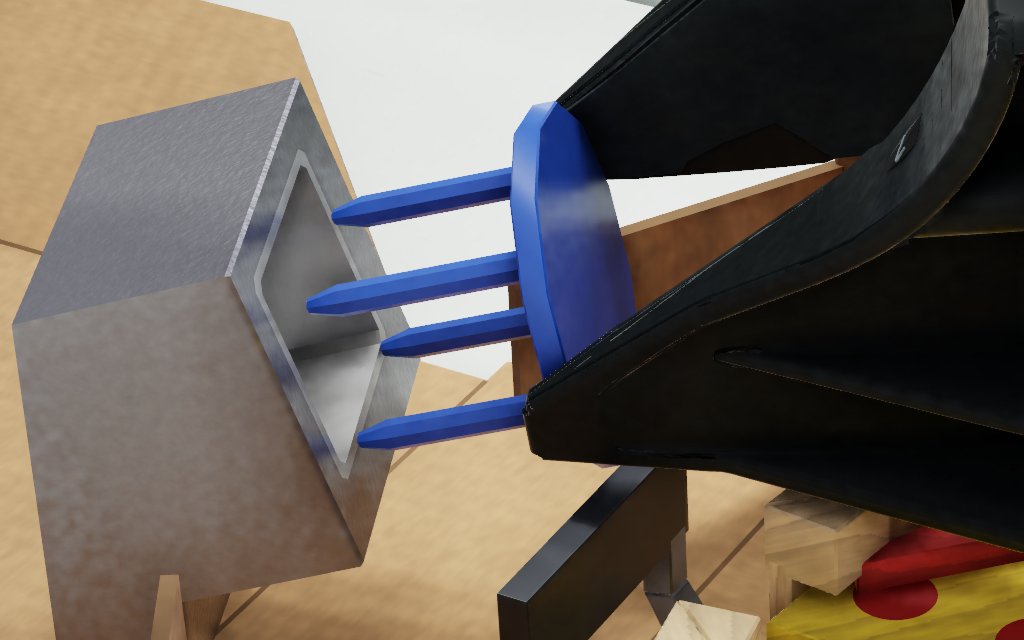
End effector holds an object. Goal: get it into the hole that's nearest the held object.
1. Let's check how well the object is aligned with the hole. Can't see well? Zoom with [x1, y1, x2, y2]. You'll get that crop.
[90, 30, 690, 630]
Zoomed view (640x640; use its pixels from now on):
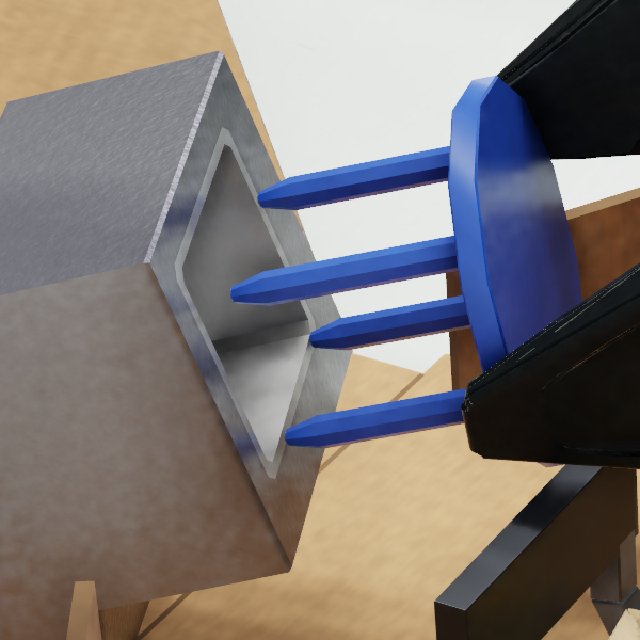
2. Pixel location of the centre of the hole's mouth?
[248, 301]
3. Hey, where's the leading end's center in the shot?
[272, 318]
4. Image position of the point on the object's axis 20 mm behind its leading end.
[409, 292]
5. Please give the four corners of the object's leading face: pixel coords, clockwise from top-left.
[257, 187], [315, 342], [287, 451], [227, 292]
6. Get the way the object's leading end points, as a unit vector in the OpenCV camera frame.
[-0.95, 0.18, 0.25]
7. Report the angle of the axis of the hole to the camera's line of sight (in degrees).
69.4
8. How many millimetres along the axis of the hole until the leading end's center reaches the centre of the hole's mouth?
1.5 mm
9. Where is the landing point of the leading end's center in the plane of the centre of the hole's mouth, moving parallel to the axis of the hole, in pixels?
[262, 320]
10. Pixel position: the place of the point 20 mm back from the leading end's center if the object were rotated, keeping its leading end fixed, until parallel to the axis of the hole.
[406, 288]
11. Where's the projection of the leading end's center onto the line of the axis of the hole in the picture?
[258, 299]
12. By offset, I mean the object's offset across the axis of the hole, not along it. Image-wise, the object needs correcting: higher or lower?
Higher
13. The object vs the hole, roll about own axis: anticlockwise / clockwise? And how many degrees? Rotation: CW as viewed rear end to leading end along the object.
0.9° clockwise
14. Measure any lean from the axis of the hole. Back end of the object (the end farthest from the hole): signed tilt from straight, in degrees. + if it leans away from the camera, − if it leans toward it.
3.5°
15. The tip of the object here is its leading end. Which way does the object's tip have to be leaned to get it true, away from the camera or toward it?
Away
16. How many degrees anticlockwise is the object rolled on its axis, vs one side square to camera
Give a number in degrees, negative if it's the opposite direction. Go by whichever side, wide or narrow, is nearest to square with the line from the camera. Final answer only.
31.2
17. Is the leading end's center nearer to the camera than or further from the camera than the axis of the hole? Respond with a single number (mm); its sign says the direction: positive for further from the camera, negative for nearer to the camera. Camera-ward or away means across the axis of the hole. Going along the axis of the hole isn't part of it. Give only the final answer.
3.8
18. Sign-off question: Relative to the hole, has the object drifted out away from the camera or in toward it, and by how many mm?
Out away from the camera, 3.8 mm
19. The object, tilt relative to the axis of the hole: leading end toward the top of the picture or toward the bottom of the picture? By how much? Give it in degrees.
1.8° up
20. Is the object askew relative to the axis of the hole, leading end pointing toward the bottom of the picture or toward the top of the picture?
up
